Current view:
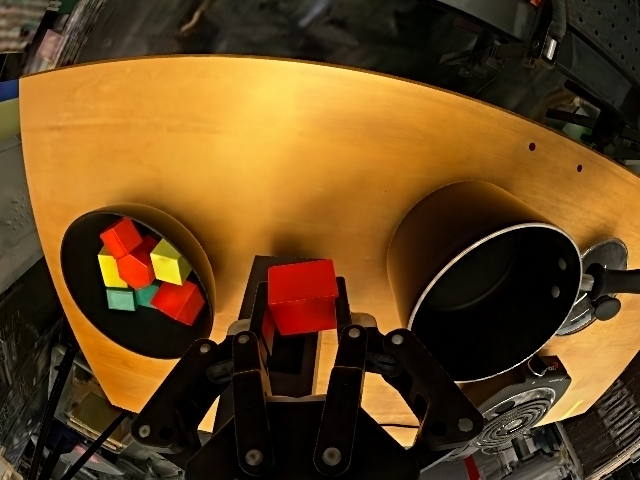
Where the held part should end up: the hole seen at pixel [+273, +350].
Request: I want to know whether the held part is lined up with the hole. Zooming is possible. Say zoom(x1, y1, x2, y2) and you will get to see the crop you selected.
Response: zoom(210, 240, 430, 460)
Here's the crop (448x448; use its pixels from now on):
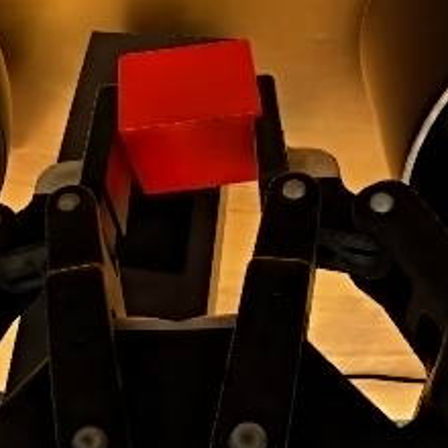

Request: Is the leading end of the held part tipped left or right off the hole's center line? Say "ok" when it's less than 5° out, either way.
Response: ok

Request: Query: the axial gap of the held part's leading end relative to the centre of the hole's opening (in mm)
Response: 30.8 mm

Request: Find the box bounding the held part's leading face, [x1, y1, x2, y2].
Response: [141, 111, 267, 196]

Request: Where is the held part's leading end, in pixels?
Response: [201, 152]

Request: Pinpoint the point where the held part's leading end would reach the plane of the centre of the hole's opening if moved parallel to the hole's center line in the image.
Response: [208, 192]

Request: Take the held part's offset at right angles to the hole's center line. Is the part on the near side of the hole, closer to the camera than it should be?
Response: No

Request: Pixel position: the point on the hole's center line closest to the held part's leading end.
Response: [110, 188]

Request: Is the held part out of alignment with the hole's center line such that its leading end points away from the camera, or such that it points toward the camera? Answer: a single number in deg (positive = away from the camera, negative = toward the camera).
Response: -5

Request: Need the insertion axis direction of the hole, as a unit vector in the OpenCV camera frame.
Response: [0.04, 0.65, 0.76]

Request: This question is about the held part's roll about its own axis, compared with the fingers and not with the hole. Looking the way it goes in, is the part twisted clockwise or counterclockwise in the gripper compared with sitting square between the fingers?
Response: It's twisted counterclockwise in the gripper.

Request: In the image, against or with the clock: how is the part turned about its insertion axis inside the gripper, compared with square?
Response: against the clock

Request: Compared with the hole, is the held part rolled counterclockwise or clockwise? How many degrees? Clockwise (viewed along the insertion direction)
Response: Counterclockwise, 12°

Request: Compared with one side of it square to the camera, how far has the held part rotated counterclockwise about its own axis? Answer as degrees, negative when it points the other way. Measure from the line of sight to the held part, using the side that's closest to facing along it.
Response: -6

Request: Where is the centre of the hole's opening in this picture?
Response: [128, 224]

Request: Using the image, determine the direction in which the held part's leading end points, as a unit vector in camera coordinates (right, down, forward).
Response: [0.09, 0.71, 0.70]

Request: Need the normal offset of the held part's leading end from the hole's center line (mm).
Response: 29.4 mm
